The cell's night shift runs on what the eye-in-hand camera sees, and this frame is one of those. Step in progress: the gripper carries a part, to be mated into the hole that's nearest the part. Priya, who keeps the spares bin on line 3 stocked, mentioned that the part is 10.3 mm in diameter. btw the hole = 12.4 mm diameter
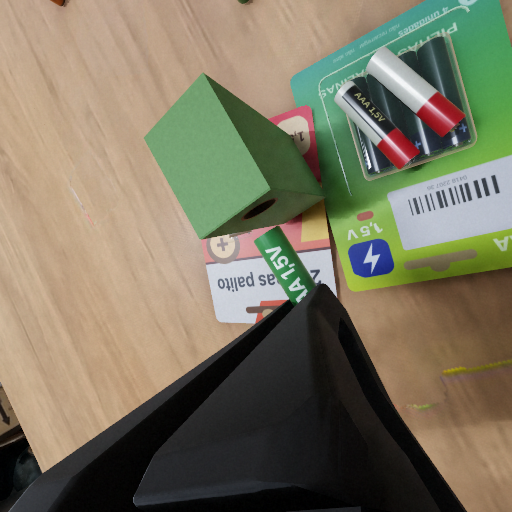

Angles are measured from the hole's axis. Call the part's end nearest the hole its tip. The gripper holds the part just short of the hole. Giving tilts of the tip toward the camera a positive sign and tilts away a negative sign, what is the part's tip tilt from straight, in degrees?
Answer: +4.6°

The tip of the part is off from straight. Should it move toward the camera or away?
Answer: away

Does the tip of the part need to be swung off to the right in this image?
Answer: Yes.

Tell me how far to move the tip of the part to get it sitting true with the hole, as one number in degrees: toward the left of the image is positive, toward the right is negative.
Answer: -2.2°

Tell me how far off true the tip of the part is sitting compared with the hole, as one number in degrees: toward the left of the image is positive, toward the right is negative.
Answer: 2.2°

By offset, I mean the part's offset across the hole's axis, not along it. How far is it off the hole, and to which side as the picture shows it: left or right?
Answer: 2.1 mm to the left

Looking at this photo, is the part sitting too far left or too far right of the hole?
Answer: It's sitting too far left.

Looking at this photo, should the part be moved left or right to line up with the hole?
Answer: It should be moved right.
